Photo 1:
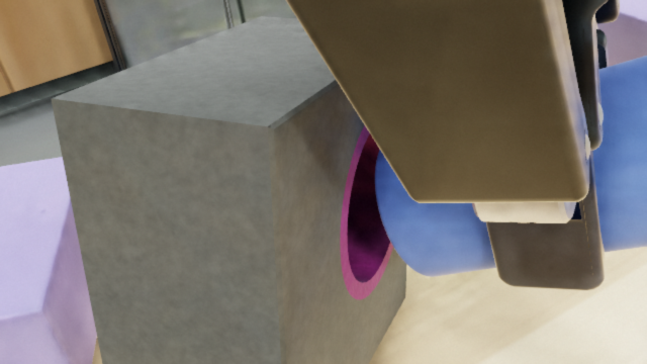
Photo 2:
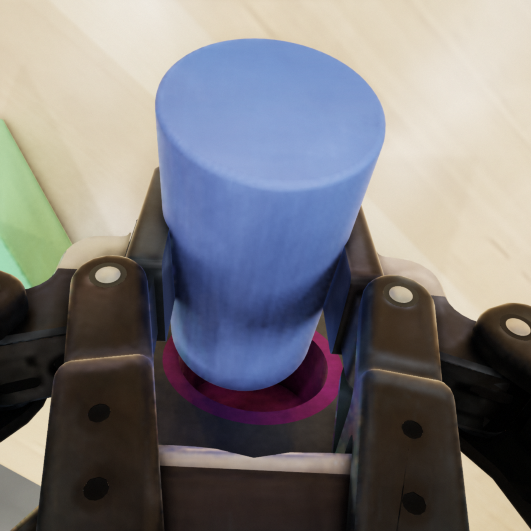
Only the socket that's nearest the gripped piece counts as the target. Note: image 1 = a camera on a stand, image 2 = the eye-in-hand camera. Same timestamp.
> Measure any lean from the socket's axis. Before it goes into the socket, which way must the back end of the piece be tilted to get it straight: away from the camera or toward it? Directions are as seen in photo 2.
The back end must be tilted 27° away from the camera.

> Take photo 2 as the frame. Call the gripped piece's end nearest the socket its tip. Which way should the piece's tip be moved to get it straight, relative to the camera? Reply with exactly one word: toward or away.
toward

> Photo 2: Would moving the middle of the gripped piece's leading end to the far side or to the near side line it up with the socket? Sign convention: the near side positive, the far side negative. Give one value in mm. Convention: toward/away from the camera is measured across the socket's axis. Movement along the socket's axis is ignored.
+1.9

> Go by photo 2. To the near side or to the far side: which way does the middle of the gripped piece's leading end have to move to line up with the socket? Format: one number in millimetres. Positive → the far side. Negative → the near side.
-1.9
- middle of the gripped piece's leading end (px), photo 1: (417, 202)
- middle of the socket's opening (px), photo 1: (377, 201)
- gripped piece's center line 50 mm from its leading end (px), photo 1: (613, 155)
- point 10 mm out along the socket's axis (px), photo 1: (414, 207)
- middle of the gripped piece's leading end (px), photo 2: (241, 325)
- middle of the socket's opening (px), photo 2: (253, 358)
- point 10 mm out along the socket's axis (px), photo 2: (257, 329)
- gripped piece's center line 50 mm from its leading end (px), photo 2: (258, 205)
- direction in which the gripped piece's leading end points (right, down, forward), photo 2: [-0.10, 0.59, 0.80]
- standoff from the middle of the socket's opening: 9.3 mm
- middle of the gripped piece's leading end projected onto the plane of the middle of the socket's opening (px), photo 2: (239, 352)
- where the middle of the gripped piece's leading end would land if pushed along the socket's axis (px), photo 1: (383, 196)

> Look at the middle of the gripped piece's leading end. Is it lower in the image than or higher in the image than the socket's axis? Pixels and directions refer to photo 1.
higher

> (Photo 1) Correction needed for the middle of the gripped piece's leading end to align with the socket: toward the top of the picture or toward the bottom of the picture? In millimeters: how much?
down, 1.3 mm
